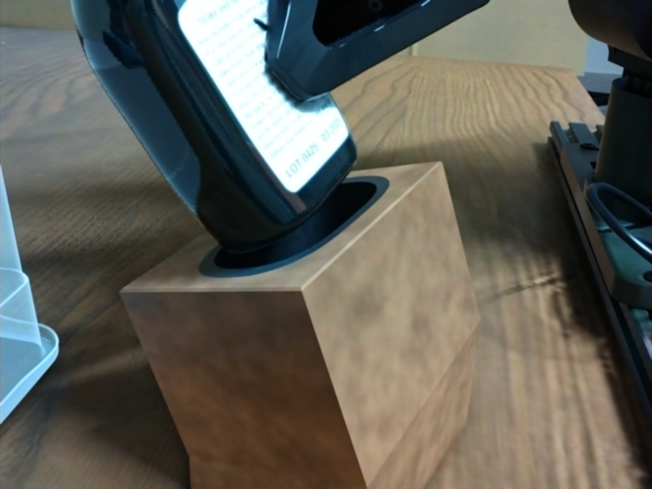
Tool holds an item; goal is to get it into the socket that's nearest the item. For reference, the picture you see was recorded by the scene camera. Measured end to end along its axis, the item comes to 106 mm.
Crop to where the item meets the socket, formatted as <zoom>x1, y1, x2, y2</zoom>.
<zoom>110, 0, 510, 400</zoom>
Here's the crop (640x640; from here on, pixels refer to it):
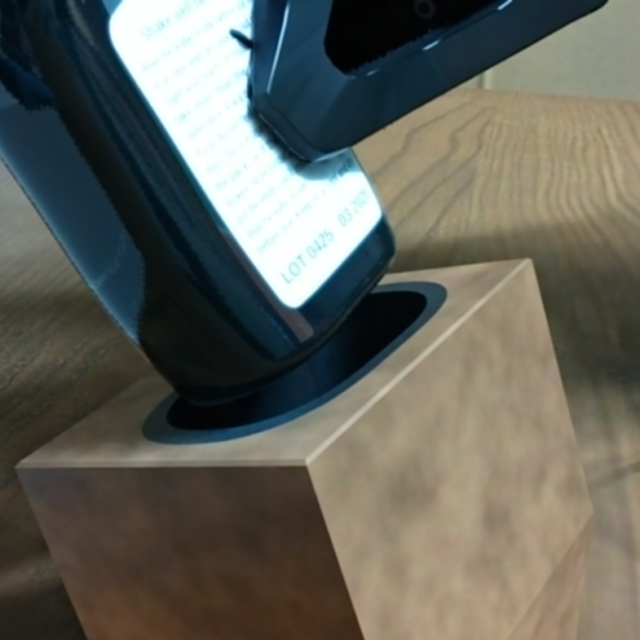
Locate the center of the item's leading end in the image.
(301, 327)
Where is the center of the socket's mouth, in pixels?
(302, 354)
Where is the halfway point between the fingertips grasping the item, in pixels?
(201, 165)
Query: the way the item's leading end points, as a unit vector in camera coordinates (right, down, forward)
[0.52, 0.80, 0.32]
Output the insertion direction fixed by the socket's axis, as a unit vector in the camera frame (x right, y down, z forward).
[0.28, 0.90, 0.34]
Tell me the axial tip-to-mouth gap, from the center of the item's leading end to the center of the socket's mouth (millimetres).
6.1 mm
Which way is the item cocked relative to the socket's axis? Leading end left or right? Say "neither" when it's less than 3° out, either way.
right
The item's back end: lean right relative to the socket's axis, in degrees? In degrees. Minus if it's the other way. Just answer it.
-15
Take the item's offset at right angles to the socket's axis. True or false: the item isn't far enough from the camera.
True
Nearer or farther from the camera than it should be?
nearer
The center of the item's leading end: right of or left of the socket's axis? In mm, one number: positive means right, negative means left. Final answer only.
1.2
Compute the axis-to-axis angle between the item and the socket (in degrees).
15°
